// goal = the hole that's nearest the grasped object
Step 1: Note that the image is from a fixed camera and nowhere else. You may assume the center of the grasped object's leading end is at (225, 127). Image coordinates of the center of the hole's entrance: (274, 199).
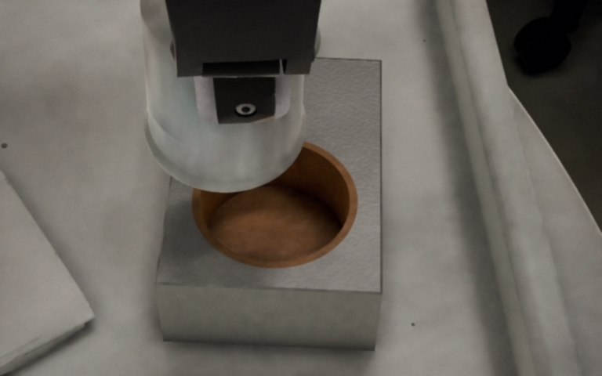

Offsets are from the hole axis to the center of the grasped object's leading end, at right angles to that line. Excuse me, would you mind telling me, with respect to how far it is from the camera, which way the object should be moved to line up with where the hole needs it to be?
Farther from the camera
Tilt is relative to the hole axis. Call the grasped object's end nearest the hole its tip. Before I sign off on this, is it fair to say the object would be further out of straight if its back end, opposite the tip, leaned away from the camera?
No
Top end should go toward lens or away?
away
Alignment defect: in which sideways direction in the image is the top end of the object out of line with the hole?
Right
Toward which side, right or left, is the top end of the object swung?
right
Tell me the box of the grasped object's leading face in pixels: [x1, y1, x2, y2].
[144, 65, 305, 194]
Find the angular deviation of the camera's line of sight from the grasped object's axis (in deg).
36.7
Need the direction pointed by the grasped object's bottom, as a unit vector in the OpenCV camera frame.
[-0.05, 0.55, 0.83]
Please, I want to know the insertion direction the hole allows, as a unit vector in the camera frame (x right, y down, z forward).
[-0.02, 0.62, 0.79]
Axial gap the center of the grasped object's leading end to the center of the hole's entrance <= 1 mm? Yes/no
no
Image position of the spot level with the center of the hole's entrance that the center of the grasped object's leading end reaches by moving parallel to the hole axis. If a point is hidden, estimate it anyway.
(229, 202)
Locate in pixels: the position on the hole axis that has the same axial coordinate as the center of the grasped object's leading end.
(274, 123)
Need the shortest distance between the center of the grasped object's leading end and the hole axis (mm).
13.5
